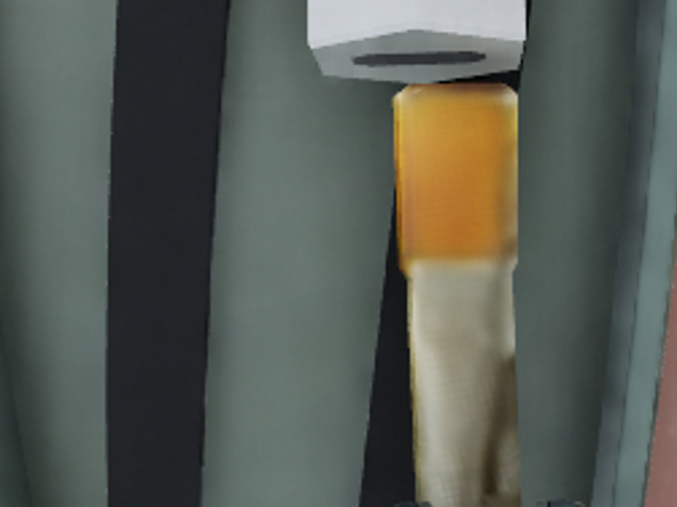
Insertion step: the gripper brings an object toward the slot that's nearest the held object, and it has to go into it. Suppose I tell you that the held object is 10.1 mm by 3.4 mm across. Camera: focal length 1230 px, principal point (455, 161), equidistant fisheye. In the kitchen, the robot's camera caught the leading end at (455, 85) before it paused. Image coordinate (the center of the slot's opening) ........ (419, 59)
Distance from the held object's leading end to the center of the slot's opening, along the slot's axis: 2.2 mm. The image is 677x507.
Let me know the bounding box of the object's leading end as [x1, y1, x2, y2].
[392, 82, 517, 88]

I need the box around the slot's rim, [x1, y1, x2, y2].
[351, 51, 486, 66]

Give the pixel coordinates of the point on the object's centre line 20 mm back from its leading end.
(464, 331)

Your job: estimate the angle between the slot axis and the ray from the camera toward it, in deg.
77

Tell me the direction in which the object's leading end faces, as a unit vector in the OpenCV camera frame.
[-0.04, -1.00, 0.05]

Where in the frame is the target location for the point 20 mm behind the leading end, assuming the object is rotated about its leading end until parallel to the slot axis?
(463, 332)

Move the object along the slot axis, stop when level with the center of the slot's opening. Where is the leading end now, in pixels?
(454, 59)

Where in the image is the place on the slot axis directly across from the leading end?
(419, 85)

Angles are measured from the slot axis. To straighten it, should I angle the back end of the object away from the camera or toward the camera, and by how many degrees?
Toward the camera, 6 degrees

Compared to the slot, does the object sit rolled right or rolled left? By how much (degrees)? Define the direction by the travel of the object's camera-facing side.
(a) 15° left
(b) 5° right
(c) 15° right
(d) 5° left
c
